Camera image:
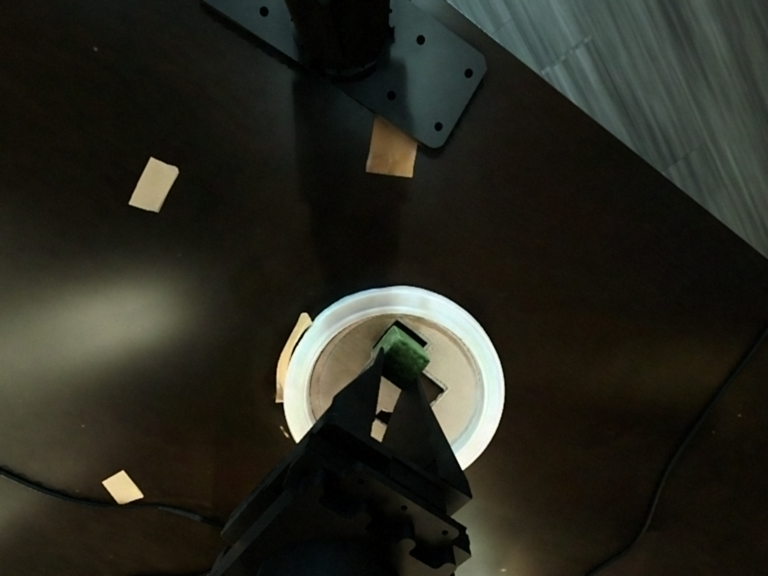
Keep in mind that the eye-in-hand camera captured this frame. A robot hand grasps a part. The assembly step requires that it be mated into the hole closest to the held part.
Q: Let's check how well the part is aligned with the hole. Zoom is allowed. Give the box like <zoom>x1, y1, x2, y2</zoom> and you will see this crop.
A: <zoom>320, 260, 460, 400</zoom>
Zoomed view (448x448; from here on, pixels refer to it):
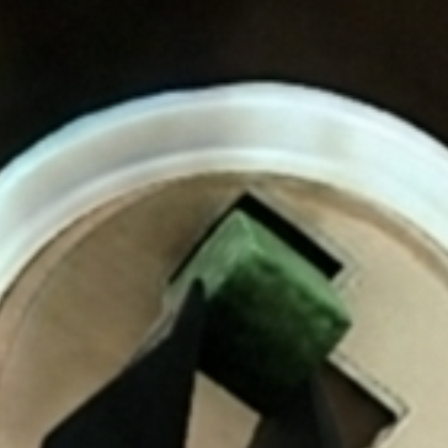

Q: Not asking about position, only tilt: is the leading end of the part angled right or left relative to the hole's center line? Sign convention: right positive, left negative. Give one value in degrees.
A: -4

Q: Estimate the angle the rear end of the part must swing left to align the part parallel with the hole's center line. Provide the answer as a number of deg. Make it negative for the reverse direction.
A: 4

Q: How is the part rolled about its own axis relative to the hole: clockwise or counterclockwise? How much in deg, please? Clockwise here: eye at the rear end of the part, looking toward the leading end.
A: Clockwise, 2°

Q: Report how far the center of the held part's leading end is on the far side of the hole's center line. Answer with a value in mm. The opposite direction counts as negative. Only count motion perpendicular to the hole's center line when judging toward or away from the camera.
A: 0.3

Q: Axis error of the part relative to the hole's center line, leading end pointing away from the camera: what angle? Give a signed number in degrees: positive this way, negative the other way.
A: 1

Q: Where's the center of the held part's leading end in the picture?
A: (244, 285)

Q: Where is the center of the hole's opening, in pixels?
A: (262, 274)

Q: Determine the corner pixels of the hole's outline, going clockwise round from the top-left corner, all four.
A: (247, 180), (361, 264), (277, 364), (163, 284)

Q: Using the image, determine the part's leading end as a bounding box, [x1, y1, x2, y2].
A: [160, 204, 326, 363]

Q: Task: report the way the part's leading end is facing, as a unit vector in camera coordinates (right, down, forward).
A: [-0.09, -0.15, 0.99]

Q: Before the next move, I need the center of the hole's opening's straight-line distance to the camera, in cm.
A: 21.9 cm

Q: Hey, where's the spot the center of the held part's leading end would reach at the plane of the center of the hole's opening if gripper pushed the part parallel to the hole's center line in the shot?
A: (243, 278)

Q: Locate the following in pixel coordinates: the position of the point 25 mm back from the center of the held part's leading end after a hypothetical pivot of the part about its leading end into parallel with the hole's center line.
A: (251, 332)

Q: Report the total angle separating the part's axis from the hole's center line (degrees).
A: 5°
